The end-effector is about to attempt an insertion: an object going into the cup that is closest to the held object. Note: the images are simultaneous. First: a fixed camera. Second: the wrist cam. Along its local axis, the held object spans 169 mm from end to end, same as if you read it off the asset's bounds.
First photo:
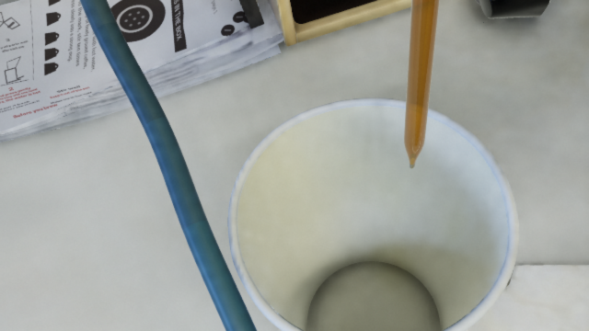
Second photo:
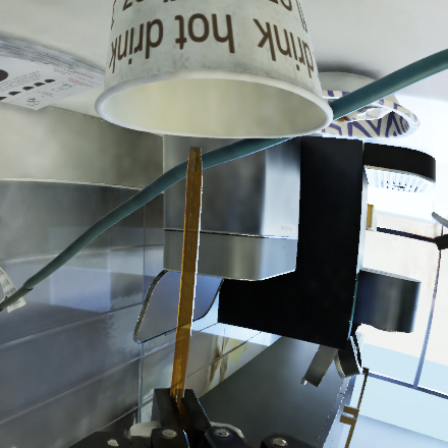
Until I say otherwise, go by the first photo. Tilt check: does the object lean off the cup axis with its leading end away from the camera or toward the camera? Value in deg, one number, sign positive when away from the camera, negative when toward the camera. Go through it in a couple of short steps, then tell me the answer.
If it were straight, the object would be seen about 34° from end-on
It's seen about 36° from end-on
Its tail end leans 36 - 34 = 2° away from the camera, so its leading end points toward the camera
Answer: -2

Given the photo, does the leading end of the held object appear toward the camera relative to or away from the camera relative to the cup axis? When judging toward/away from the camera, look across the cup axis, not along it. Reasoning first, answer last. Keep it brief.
The first photo: leading end at [412, 163], cup at [367, 209]
The second photo: leading end at [195, 147], cup at [213, 114]
Let g be the gap along the axis, d the offset away from the first photo's camera, and s the offset to the right in the first photo
s ≈ 12.9 mm
In the first photo it looks 12.6 mm out along the axis: 0.49 g + 0.87 d - 0.07 s = 12.6
In the second photo it looks 12.2 mm out along the axis: 0.96 g - 0.27 s = 12.2
Solving: g = 16.3 mm, d = 6.3 mm
Answer: away

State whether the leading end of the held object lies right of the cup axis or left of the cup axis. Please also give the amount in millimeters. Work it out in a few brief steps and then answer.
Leading end at [412, 163], cup at [367, 209]
Gap along the axis ≈ 16.2 mm
Pushed straight in, it lands at [410, 192]
Its miss has a component of 42.8 px right
Scale that way ≈ 3.31 px/mm
Offset = 42.8 / 3.31 = 12.9 mm
Answer: right, 12.9 mm

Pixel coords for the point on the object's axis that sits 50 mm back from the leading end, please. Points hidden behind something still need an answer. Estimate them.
[423, 27]

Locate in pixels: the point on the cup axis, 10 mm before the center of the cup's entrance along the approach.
[366, 192]

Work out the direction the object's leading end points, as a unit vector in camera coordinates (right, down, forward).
[0.12, 0.58, 0.81]

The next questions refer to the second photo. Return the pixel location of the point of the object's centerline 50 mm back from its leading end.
[187, 284]

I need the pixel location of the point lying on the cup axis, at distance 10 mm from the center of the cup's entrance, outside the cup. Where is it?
[214, 138]

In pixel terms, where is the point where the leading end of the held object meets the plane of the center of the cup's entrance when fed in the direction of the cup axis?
[194, 104]

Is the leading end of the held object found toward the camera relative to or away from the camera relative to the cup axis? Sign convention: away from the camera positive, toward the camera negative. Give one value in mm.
-12.7
